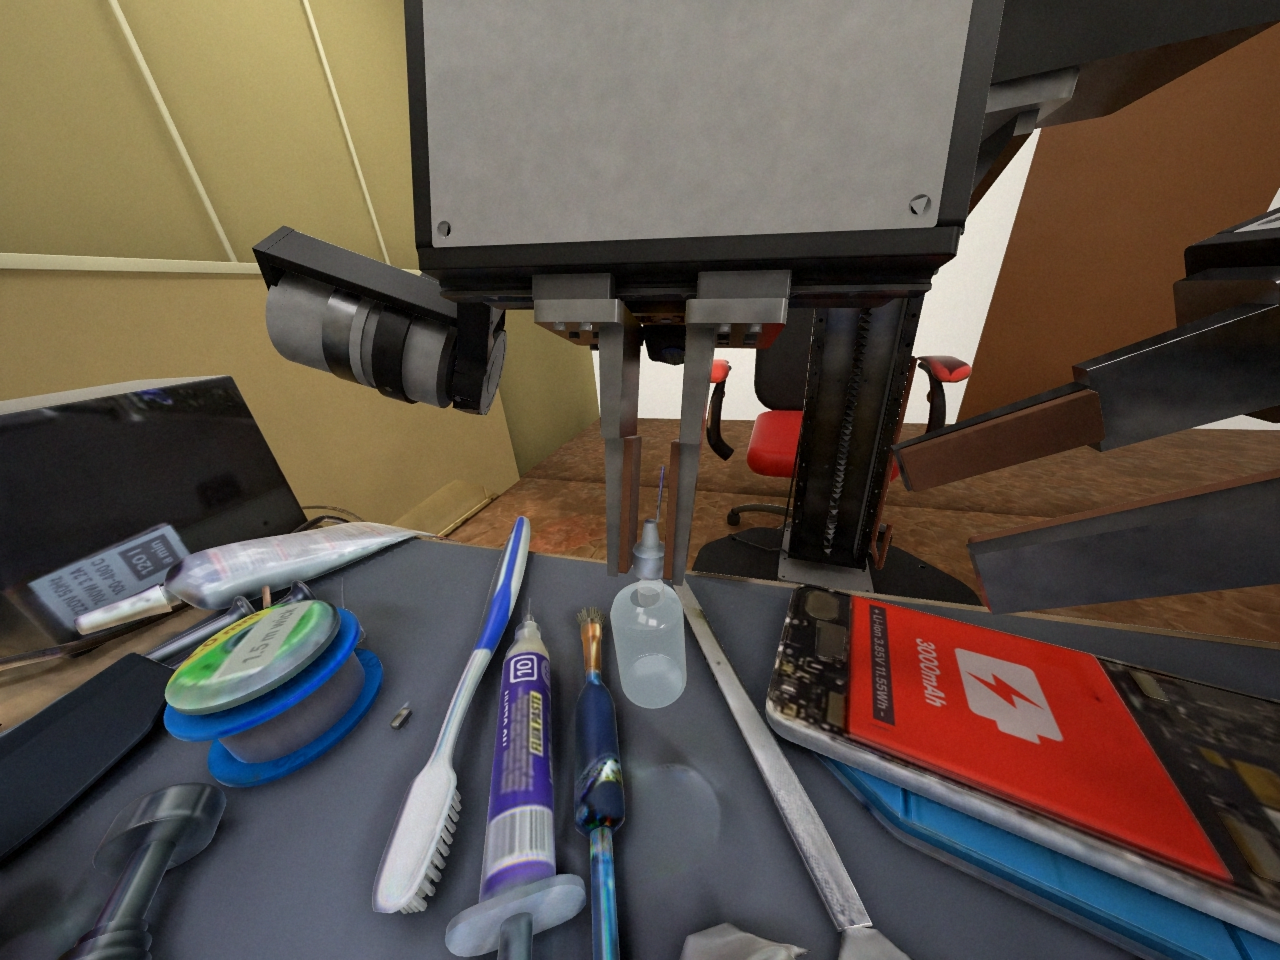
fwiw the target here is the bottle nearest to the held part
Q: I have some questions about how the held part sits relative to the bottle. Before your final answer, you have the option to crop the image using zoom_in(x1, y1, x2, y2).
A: zoom_in(590, 490, 720, 620)
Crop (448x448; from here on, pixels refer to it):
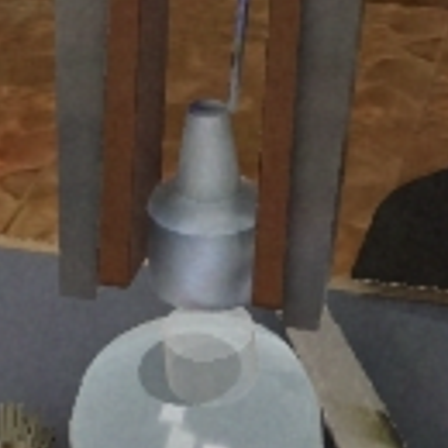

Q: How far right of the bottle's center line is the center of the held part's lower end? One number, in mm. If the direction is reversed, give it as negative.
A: 0

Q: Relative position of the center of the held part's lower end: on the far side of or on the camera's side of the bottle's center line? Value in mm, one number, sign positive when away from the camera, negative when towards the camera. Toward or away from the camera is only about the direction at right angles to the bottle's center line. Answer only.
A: +4

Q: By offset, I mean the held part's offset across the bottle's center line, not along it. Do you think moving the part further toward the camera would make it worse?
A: No

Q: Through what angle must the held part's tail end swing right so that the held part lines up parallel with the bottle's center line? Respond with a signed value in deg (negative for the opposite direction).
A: -4

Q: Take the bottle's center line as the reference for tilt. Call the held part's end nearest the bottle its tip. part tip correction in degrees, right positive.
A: 4

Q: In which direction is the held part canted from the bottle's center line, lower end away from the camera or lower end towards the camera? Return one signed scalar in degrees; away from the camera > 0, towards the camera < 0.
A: -5

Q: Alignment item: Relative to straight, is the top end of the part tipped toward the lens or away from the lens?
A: The top end is tipped 5° away from the lens.

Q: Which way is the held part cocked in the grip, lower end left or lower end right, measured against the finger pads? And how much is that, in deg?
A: 1 degree right

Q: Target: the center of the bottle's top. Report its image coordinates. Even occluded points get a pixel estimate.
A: (208, 327)

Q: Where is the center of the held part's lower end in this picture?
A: (208, 275)

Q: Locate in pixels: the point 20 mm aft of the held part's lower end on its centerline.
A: (207, 106)

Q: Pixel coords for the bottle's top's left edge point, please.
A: (161, 331)

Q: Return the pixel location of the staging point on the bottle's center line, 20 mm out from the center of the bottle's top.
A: (195, 168)

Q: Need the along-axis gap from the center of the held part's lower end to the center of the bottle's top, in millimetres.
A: 3

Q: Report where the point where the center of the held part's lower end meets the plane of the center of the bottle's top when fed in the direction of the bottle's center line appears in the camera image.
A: (210, 301)

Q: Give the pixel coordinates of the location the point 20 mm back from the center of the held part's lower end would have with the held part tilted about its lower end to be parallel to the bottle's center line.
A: (195, 115)
